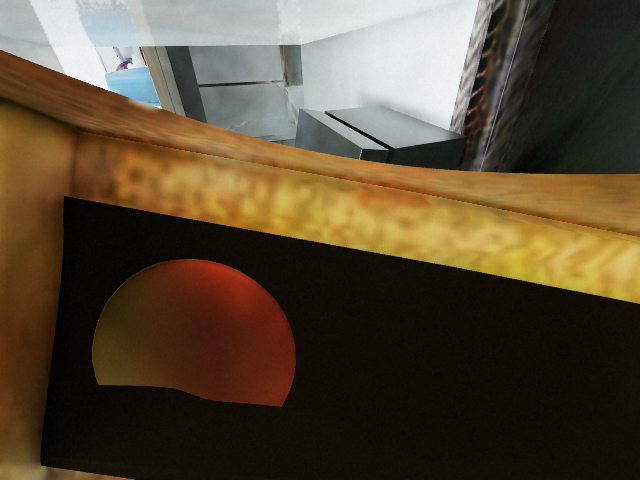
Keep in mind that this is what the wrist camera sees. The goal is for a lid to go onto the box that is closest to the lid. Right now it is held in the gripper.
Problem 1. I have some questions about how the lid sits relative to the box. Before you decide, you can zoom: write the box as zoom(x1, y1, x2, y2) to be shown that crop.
zoom(220, 40, 490, 310)
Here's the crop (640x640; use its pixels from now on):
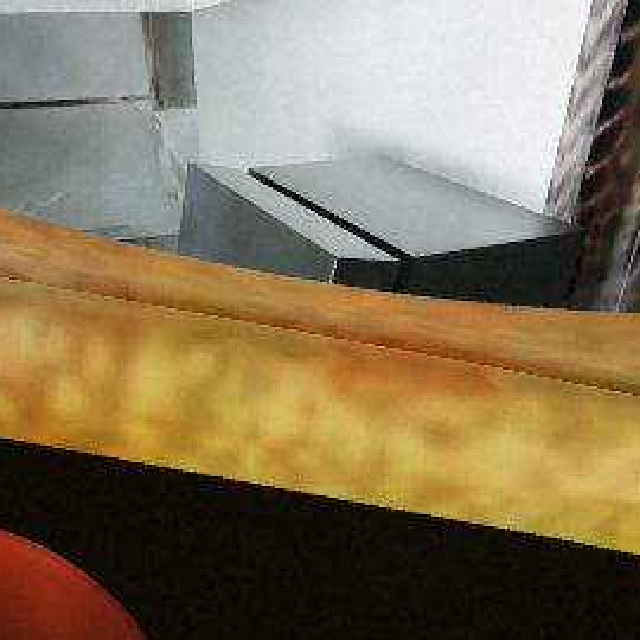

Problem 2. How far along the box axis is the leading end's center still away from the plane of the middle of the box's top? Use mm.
13.2 mm

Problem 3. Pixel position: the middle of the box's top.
(303, 352)

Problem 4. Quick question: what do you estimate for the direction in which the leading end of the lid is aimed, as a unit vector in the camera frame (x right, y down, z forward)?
[0.89, -0.11, 0.44]

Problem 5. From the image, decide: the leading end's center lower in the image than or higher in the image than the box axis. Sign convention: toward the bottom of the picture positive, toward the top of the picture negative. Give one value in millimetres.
-1.1

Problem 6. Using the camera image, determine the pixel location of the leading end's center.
(268, 356)

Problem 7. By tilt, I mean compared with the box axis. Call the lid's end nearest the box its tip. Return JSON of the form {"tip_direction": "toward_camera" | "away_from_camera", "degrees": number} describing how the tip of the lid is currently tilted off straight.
{"tip_direction": "away_from_camera", "degrees": 6.5}

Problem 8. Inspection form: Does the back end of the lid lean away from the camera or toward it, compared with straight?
The back end leans 6.5° toward the camera.

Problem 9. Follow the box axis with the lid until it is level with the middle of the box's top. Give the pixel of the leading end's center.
(301, 349)

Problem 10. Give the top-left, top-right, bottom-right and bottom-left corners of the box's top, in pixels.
(247, 165), (416, 256), (361, 546), (244, 403)

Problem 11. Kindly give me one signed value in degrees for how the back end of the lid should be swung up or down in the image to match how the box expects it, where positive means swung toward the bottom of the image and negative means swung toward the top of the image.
+8.8°

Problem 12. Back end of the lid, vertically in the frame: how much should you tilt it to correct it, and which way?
8.8°, down

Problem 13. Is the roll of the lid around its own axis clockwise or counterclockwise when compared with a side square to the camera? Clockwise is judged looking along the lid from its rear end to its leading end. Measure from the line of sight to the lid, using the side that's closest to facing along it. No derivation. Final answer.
clockwise
